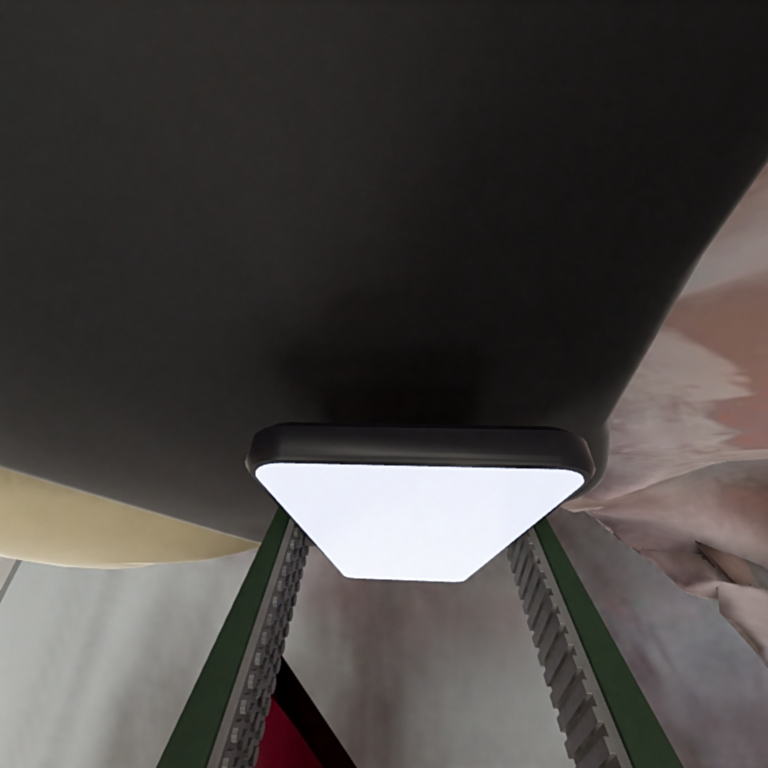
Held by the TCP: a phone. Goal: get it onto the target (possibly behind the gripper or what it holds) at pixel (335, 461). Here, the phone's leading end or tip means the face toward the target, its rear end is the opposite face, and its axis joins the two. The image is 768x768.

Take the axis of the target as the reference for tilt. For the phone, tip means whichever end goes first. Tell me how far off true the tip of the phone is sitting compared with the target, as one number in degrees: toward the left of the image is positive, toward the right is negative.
-3°
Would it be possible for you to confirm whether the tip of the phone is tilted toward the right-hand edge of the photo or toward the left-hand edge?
It is tilted toward the right-hand edge.
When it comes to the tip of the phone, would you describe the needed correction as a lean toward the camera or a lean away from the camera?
Away
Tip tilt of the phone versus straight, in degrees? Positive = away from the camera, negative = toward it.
-2°
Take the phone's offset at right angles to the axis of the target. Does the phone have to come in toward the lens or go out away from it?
out
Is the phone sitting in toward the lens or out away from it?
in
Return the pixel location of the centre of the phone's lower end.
[406, 527]
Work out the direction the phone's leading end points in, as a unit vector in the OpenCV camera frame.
[0.04, -0.80, 0.60]
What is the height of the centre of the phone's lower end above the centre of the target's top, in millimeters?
36.4 mm
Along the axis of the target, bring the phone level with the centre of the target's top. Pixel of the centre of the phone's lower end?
[401, 443]
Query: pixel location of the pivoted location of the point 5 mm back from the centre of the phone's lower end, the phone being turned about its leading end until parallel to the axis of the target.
[407, 540]
